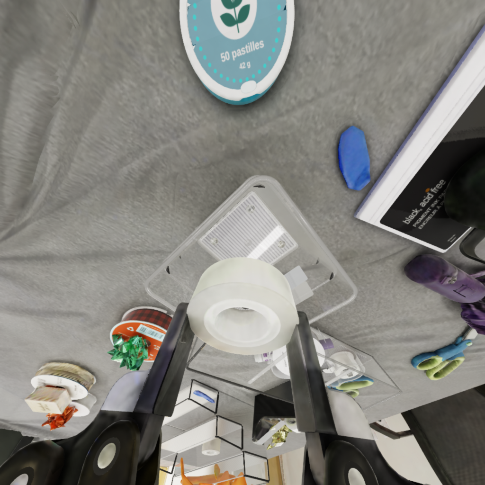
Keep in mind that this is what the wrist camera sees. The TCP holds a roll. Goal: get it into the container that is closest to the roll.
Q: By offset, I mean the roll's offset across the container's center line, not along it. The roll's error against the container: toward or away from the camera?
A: Toward

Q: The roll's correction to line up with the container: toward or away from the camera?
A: Away

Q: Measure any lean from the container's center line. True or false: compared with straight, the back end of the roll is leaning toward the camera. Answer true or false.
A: false

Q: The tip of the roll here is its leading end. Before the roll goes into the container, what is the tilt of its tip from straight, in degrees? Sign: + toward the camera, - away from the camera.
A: +4°

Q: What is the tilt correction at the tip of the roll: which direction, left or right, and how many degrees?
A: Left, 5°

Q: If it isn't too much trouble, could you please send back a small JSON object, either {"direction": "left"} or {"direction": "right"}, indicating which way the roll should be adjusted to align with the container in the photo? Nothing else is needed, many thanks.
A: {"direction": "right"}

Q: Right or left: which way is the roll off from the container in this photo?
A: It's off to the left.

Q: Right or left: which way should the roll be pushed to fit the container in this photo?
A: It should be pushed to the right.
